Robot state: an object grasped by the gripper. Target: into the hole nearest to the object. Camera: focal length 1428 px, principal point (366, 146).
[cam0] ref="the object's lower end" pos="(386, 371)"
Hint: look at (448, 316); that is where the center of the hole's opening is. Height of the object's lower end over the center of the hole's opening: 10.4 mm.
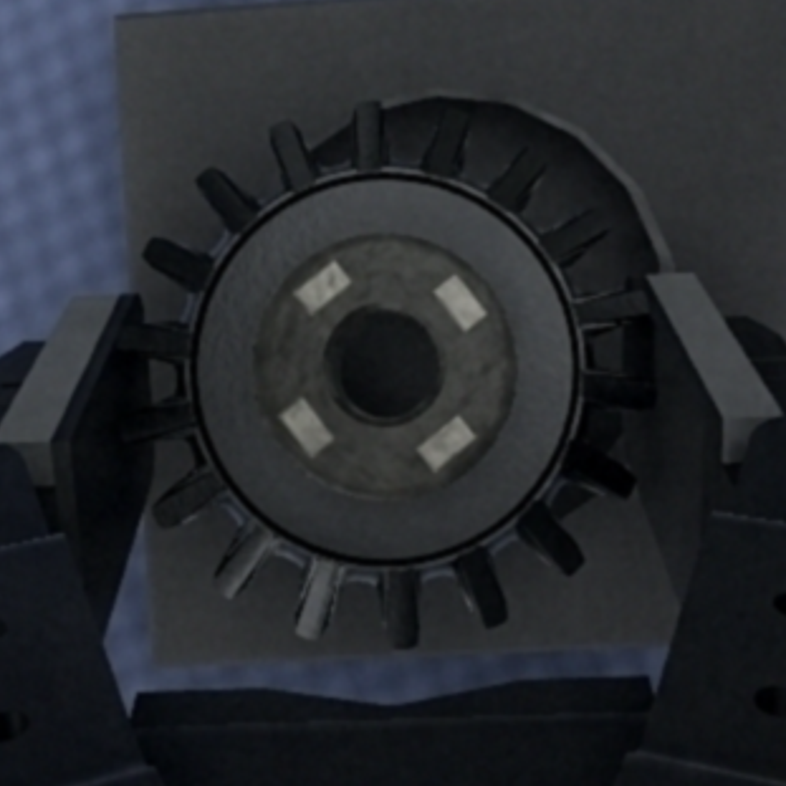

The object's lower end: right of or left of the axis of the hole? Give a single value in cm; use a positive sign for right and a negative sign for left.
-0.66
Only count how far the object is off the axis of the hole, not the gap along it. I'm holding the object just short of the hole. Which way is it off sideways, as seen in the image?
Left.
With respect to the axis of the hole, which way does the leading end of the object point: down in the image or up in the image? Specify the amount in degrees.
9° down
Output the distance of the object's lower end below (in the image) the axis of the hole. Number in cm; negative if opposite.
0.51
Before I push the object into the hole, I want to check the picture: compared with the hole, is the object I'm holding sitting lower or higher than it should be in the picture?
lower
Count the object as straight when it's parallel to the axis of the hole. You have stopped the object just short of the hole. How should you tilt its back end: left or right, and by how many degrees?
Left, 3°
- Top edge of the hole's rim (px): (447, 87)
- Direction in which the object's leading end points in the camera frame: [0.02, 0.18, 0.98]
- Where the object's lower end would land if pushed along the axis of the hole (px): (391, 360)
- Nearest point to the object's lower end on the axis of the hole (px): (446, 324)
